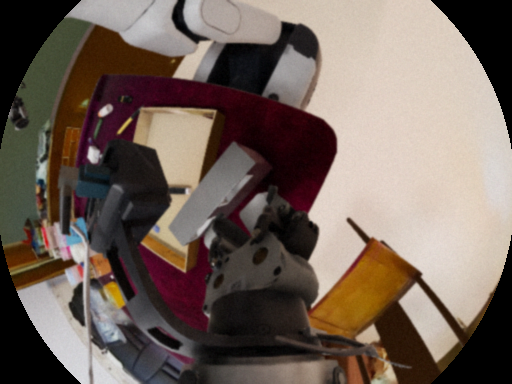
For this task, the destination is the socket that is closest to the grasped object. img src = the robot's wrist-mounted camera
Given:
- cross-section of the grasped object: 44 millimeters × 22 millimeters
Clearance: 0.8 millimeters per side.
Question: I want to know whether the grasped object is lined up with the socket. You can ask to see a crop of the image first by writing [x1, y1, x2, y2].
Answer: [180, 150, 280, 250]
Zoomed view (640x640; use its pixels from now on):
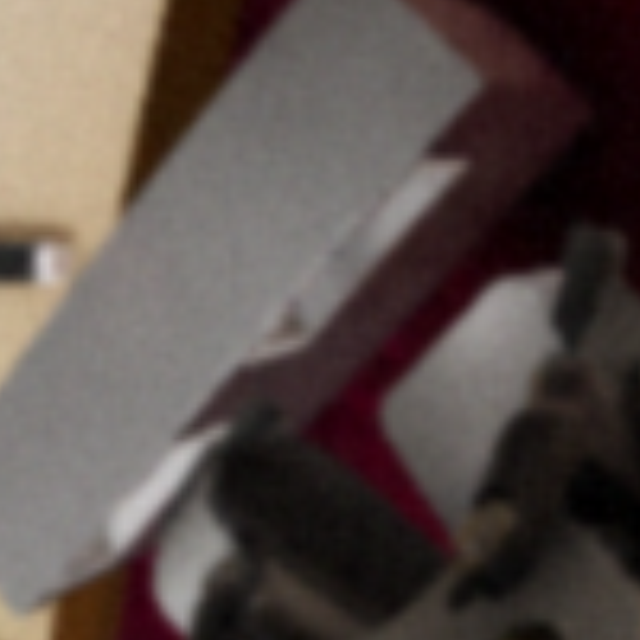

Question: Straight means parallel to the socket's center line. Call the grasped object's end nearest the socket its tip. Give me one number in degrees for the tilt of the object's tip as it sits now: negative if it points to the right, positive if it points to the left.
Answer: -10°

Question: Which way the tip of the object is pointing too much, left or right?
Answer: It points too much to the right.

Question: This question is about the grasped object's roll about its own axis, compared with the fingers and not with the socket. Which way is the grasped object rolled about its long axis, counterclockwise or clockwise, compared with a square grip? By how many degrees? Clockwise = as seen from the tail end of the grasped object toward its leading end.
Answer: Counterclockwise, 17°

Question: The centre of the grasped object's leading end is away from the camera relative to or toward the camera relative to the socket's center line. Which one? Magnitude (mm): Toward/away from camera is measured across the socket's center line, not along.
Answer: Can't tell exactly from this view: somewhere between 17.0 mm toward and 5.0 mm away. A closer look or another angle would help.

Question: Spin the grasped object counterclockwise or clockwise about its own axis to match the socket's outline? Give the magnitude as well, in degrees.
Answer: Clockwise, 16°

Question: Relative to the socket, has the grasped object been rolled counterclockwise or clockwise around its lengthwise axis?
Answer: Counterclockwise

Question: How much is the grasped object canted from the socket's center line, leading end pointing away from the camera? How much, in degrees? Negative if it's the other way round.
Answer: 10

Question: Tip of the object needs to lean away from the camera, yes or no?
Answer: No
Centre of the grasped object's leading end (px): [474, 334]
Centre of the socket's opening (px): [357, 260]
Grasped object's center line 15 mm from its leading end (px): [518, 400]
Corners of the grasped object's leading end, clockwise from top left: [503, 271], [576, 260], [450, 386], [375, 405]
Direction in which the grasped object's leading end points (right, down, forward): [-0.53, -0.78, 0.33]
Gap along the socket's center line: 26.3 mm
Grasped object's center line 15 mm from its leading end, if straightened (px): [531, 392]
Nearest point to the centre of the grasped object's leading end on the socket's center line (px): [452, 359]
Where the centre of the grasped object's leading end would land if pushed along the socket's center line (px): [376, 233]
